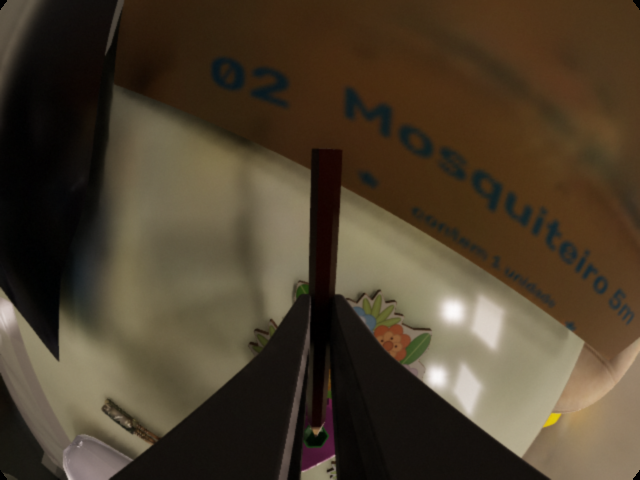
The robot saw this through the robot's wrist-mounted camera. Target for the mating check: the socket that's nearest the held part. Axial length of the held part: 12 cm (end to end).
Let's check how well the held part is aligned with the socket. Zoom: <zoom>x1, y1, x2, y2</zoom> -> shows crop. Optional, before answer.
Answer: <zoom>260, 380, 360, 480</zoom>
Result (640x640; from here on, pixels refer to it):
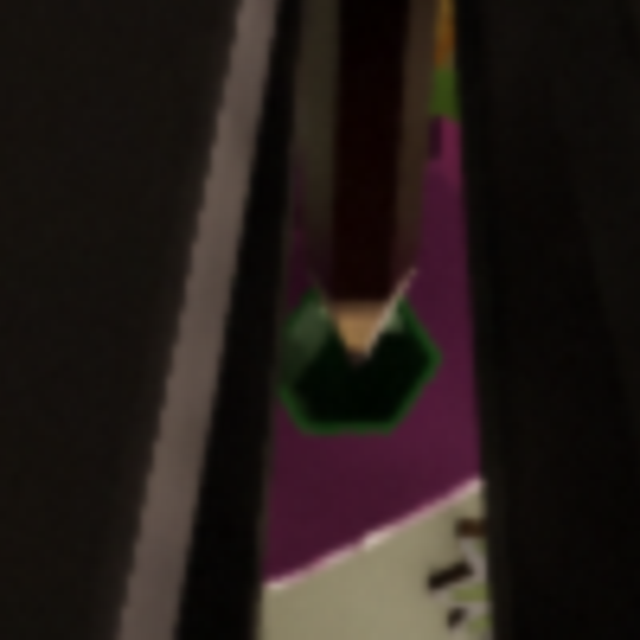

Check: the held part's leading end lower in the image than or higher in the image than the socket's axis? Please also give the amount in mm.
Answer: 0.4 mm lower

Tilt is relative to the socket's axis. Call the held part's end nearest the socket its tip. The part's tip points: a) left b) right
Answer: a

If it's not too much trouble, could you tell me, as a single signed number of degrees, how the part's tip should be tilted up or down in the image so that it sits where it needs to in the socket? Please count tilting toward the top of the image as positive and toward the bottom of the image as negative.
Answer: +24°

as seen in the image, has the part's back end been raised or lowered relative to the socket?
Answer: it's been raised.
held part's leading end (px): [356, 364]
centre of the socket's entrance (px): [350, 360]
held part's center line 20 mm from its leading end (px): [362, 220]
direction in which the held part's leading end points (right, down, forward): [-0.03, 0.95, 0.32]
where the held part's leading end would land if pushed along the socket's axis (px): [356, 365]
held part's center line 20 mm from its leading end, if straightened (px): [337, 334]
